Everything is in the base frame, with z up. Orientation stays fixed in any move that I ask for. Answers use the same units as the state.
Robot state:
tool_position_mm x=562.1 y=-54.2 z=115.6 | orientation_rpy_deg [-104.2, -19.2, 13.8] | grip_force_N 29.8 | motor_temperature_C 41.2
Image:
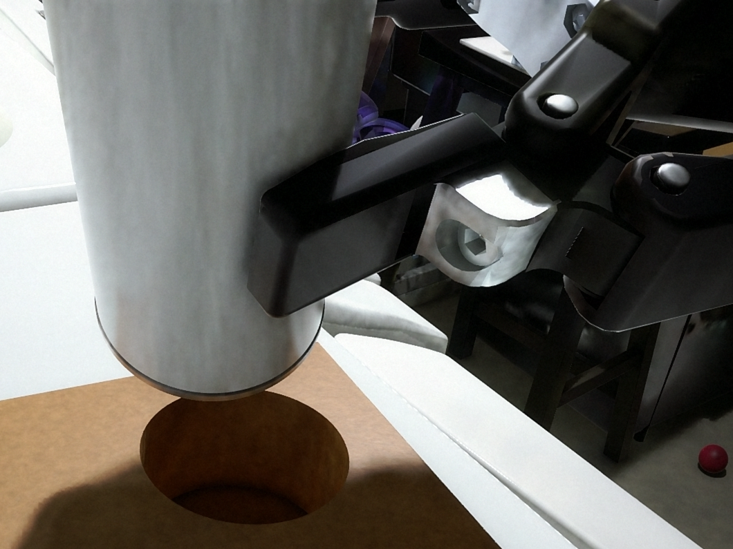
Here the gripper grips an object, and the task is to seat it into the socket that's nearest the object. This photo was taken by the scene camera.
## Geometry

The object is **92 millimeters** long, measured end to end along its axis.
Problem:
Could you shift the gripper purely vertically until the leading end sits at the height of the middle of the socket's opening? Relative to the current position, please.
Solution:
x=0.0 y=0.0 z=-34.7
